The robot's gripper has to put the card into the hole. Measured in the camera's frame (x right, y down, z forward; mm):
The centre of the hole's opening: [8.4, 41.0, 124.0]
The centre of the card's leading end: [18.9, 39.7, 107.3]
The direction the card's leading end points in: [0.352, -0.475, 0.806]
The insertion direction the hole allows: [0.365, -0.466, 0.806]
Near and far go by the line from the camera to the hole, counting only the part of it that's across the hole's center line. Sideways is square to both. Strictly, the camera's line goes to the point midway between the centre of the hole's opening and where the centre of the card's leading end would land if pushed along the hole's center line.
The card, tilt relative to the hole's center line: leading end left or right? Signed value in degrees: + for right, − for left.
-1
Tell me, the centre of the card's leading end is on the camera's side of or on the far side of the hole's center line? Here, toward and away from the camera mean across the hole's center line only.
camera's side
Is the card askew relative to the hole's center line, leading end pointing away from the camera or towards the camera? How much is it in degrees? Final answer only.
0°
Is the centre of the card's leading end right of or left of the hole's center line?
right
